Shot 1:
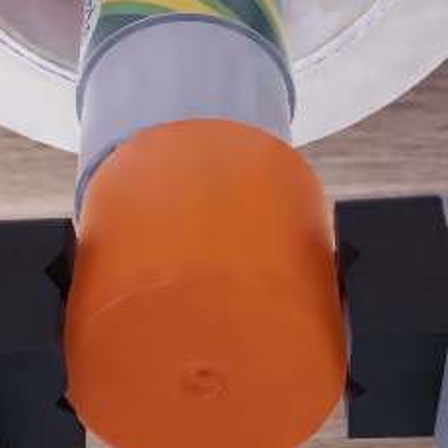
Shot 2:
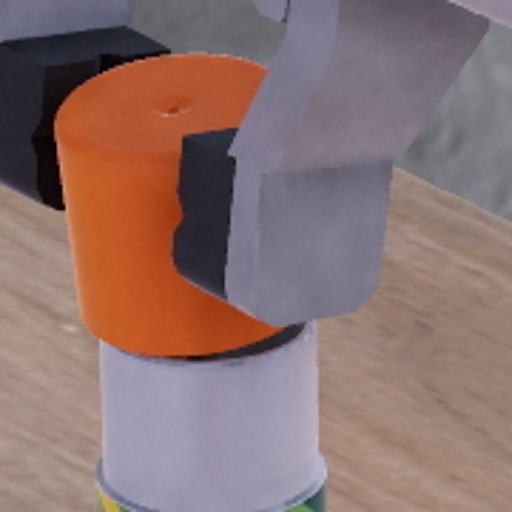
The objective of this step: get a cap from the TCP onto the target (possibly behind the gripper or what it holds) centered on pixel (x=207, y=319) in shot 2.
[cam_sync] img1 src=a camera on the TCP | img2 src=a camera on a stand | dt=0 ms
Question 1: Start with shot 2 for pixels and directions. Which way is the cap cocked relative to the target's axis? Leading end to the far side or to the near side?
Far side
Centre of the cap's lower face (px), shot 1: (204, 224)

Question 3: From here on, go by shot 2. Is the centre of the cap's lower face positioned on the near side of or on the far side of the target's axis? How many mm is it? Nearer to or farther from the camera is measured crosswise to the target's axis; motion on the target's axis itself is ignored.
Far side, 1.6 mm
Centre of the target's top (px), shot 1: (186, 212)
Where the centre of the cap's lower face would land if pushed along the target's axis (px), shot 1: (204, 211)
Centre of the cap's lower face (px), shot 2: (197, 297)
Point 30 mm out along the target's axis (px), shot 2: (202, 68)
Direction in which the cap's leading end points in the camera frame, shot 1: [0.03, -0.60, 0.80]
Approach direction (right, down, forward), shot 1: [0.01, -0.70, 0.72]
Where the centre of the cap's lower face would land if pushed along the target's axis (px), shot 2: (197, 313)
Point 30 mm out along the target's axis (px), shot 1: (188, 436)

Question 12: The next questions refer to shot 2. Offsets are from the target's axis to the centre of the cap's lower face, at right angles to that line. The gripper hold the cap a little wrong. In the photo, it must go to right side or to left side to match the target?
Right side

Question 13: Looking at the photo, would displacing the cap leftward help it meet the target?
No
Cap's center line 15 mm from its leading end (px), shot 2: (182, 179)
